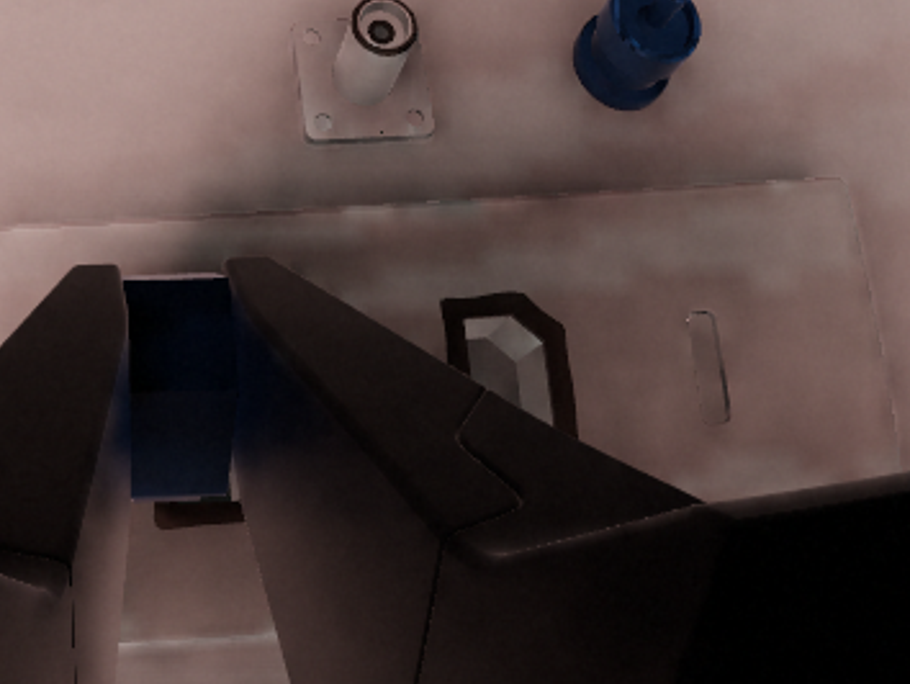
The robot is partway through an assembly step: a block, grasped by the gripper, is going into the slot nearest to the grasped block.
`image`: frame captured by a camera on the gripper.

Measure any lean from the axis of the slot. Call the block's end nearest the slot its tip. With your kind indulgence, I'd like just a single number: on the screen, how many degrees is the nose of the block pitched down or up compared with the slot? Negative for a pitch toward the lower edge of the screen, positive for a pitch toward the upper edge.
-4°
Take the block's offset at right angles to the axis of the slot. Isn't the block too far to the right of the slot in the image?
No
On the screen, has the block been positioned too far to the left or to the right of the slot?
It has been positioned too far to the left.
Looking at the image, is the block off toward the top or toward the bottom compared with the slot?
It's off toward the bottom of the image.
